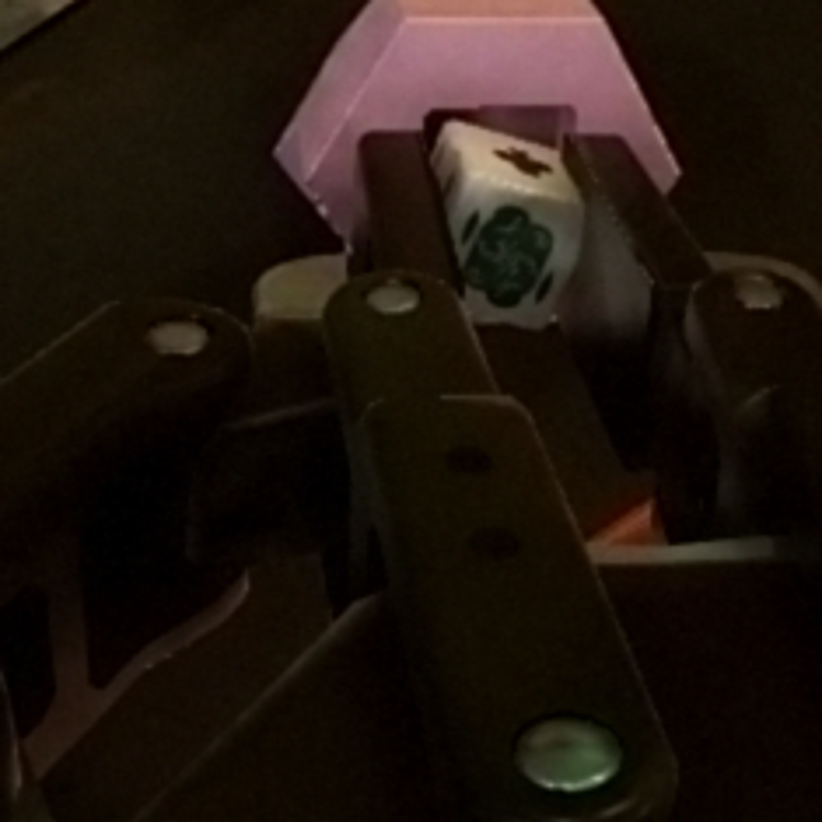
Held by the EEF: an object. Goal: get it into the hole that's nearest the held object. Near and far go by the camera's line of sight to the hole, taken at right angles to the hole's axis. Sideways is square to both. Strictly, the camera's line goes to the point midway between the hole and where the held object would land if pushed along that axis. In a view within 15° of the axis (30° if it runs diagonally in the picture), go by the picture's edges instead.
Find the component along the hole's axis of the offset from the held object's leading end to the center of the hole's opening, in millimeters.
2.0

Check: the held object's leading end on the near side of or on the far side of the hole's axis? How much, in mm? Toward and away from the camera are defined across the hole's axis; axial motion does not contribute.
0.3 mm to the far side

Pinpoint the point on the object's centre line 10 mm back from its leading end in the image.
(497,232)

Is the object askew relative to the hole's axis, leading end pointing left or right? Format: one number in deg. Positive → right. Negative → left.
0.4

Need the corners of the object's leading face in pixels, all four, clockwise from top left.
(447,111), (573,152), (518,272), (394,235)

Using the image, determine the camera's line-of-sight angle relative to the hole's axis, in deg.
25.4

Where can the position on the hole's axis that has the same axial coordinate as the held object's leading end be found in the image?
(499,185)

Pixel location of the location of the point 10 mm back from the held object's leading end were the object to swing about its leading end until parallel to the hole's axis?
(497,231)

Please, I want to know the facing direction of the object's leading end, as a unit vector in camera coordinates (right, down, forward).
[-0.01, -0.36, 0.93]

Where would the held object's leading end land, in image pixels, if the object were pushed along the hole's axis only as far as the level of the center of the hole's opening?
(481,187)

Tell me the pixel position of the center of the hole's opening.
(496,178)

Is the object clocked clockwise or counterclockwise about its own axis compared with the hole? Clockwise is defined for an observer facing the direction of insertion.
Clockwise

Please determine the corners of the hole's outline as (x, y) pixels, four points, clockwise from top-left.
(422,105), (578,103), (566,248), (416,251)

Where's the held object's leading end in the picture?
(483,194)

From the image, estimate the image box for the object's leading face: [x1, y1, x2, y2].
[394, 111, 573, 272]

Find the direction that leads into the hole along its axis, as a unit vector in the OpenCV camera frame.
[-0.01, -0.34, 0.94]

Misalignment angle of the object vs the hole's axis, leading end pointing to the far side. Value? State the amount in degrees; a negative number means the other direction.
-0.8

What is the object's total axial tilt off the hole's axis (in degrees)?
0.9
